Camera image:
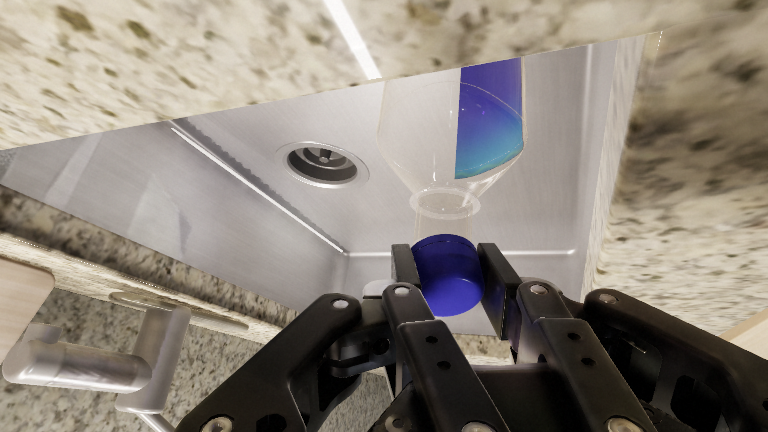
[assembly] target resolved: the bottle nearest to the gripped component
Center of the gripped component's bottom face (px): (440, 259)
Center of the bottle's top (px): (441, 247)
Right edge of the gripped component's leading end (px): (477, 257)
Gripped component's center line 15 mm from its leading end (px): (446, 288)
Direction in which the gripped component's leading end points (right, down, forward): [-0.04, -0.67, 0.74]
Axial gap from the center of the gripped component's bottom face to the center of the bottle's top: 7.8 mm
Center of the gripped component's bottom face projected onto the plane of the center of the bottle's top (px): (442, 241)
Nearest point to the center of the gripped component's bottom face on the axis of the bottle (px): (440, 264)
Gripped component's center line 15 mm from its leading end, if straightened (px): (438, 294)
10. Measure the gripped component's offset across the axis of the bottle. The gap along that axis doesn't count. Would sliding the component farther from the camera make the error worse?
No
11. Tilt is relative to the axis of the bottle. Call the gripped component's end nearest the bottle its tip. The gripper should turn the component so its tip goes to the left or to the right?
So the tip goes to the right.
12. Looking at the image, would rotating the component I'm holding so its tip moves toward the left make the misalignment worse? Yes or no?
Yes
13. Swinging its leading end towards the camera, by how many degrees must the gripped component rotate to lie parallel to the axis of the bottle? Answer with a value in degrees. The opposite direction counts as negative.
23
